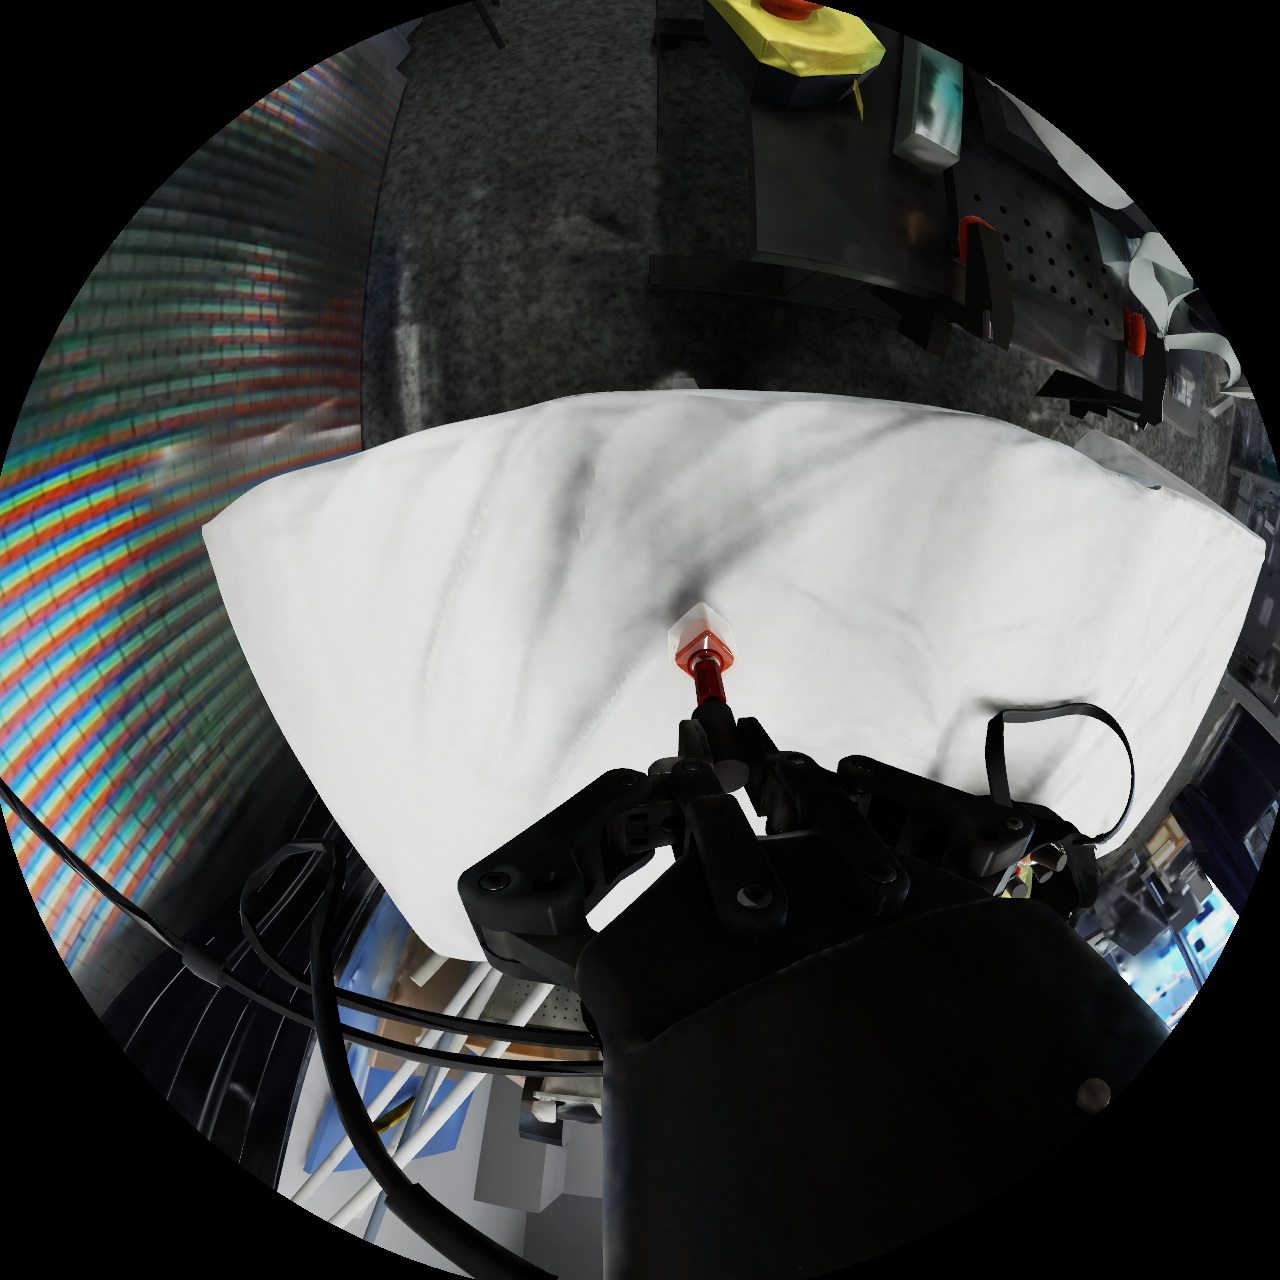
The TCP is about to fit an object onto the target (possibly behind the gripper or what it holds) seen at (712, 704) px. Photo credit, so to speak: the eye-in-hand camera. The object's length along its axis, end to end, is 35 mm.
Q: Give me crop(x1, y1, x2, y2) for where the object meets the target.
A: crop(610, 640, 770, 800)
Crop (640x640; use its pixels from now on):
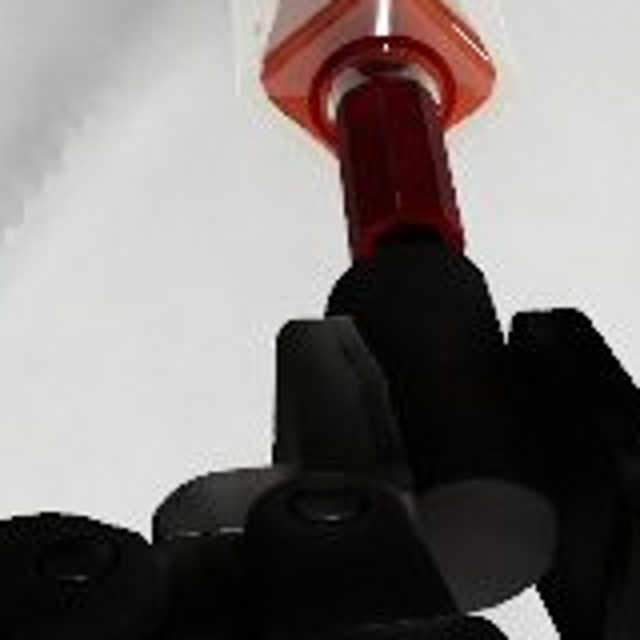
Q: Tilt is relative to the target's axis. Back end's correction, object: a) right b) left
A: b
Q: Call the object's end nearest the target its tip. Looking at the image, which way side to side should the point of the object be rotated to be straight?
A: Right
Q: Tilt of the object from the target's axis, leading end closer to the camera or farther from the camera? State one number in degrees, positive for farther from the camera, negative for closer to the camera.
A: +1
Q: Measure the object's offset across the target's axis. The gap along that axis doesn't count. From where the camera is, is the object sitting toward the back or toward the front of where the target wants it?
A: front
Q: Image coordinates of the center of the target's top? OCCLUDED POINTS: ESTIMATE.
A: (408, 256)
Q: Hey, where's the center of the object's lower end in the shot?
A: (407, 308)
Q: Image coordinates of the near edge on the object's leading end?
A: (396, 241)
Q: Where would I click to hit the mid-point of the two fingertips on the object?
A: (425, 408)
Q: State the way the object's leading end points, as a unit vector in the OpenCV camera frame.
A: [-0.02, -0.46, 0.89]
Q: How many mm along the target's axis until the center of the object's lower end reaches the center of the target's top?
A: 15.2 mm
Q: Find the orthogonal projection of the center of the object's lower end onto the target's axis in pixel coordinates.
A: (423, 347)
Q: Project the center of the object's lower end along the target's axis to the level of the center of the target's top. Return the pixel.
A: (393, 219)
